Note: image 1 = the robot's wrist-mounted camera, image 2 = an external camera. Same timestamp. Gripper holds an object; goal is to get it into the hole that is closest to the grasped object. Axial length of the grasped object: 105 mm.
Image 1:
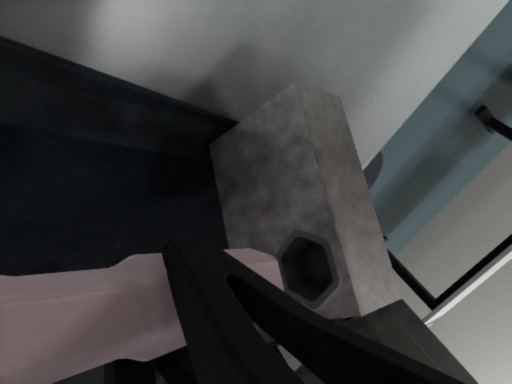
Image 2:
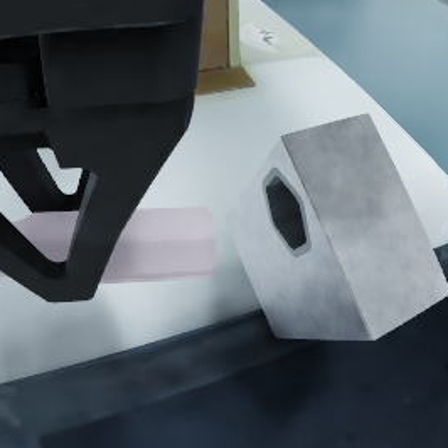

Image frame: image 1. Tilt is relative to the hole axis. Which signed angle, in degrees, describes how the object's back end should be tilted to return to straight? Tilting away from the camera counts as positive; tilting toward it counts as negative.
+18.3°

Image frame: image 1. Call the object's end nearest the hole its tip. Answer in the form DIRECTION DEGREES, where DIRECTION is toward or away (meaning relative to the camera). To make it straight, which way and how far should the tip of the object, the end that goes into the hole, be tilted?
toward 18.3

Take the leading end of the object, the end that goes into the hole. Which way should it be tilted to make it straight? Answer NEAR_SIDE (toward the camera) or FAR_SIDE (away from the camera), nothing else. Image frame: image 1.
NEAR_SIDE
